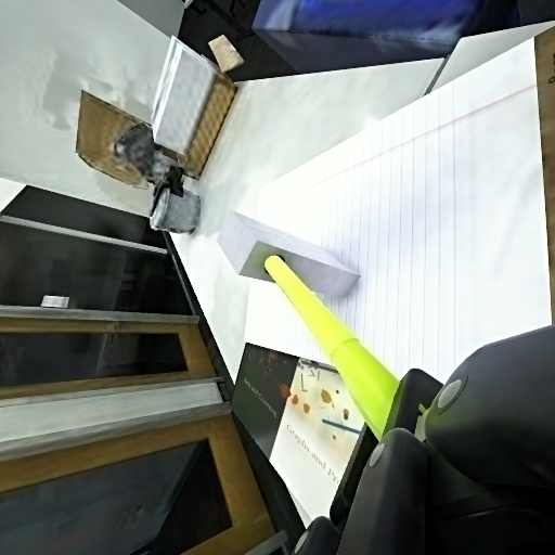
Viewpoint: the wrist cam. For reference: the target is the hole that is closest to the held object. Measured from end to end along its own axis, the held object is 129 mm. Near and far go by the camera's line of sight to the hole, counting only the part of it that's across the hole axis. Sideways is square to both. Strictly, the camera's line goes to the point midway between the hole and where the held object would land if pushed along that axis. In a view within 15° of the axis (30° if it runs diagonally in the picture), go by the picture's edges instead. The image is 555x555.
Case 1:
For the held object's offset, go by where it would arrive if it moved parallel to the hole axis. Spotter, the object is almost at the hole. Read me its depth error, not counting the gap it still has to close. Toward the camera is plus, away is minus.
+5.7 mm
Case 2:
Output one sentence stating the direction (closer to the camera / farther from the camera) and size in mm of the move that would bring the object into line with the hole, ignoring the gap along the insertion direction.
Move it 5.7 mm farther from the camera.
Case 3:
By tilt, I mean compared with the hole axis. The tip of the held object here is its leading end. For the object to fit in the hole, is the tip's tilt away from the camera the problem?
Yes
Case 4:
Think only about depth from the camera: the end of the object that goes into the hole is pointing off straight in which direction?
Away from the camera
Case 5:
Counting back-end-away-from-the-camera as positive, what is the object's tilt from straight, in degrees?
-8.4 degrees
